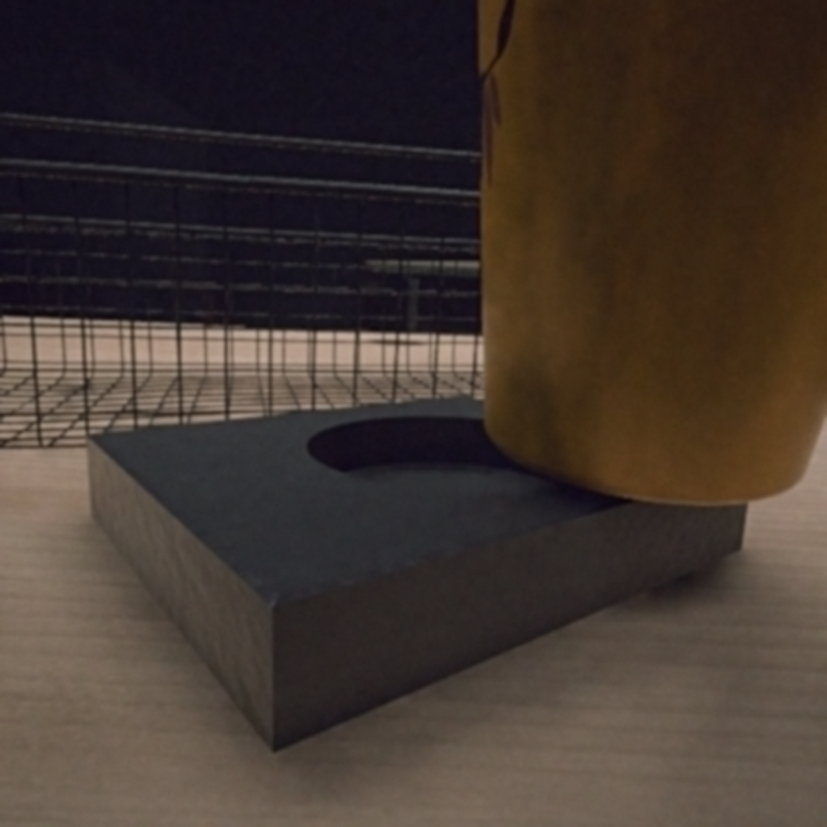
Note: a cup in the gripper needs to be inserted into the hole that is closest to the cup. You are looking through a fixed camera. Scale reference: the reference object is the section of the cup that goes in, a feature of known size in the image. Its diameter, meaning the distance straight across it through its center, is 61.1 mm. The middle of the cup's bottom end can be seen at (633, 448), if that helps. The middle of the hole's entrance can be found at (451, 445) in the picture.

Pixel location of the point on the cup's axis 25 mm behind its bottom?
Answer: (652, 322)
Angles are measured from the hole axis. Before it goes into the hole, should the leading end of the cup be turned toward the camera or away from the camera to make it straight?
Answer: toward
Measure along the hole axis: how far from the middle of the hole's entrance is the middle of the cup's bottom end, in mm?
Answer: 3.8 mm
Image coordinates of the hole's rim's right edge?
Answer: (599, 458)
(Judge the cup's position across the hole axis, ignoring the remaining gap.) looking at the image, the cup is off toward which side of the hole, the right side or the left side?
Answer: the right side
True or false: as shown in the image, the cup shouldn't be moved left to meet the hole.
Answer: False
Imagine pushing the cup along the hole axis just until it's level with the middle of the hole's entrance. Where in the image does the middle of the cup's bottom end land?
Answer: (631, 466)
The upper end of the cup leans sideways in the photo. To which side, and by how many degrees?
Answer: Right, 1.9°
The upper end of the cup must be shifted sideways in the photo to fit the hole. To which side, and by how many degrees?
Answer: Left, 1.9°
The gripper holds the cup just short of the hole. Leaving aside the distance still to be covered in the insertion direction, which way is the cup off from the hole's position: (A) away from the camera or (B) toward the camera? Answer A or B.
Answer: B
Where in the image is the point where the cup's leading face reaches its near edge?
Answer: (653, 506)
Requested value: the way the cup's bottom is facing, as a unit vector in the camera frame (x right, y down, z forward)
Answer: [-0.05, 0.96, 0.28]
